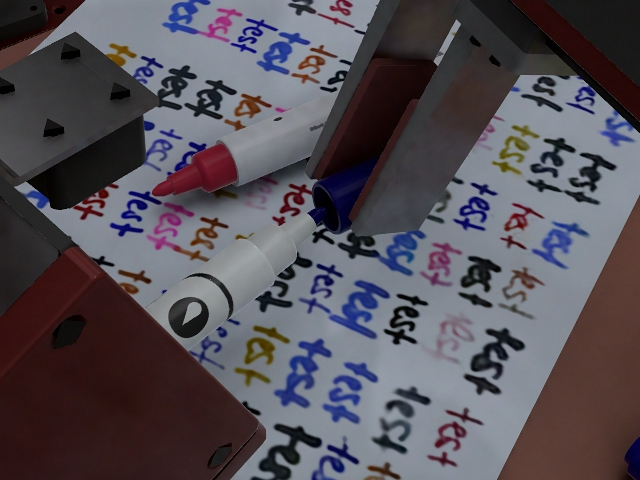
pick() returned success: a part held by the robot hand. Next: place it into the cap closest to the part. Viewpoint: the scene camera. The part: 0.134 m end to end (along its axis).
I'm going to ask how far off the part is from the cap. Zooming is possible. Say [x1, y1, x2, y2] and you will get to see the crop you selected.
[230, 130, 380, 280]
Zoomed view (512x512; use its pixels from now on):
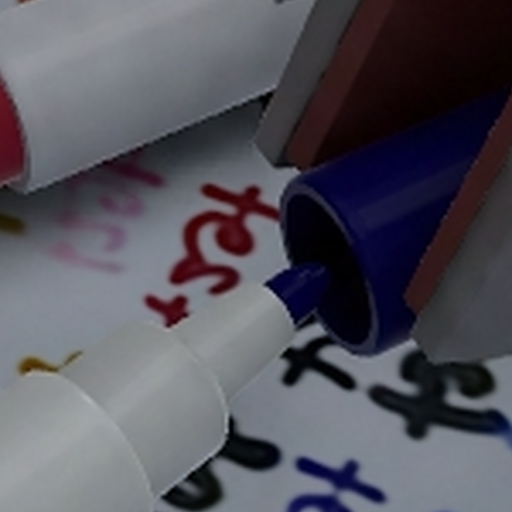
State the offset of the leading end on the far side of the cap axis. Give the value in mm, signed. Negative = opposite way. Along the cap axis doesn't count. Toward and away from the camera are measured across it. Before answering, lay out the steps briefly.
Leading end at (328, 268), cap at (327, 269)
Gap along the axis ≈ 0.3 mm
Pushed straight in, it lands at (332, 266)
Its miss has a component of 5.2 px nearer to the camera
Scale that way ≈ 4.43 px/mm
Offset = 5.2 / 4.43 = 1.2 mm
So: -1.2
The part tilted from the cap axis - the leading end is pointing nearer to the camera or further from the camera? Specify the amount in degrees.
6 degrees further
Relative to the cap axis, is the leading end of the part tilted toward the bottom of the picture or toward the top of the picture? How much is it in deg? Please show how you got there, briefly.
Leading end at (328, 268)
30 mm back along its center line: (59, 471)
If it were straight, that would be at (10, 409)
The difference has a component of 76.3 px toward the bottom of the picture
At about 12.53 px/mm, that's 76.3 / 12.53 = 6.1 mm
Its back end leans asin(6.1 / 30) = 12° that way, so its leading end points toward the top of the picture
So: 12 degrees up
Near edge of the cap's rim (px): (355, 257)
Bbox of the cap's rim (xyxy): [285, 193, 371, 344]
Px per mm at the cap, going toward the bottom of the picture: 12.1
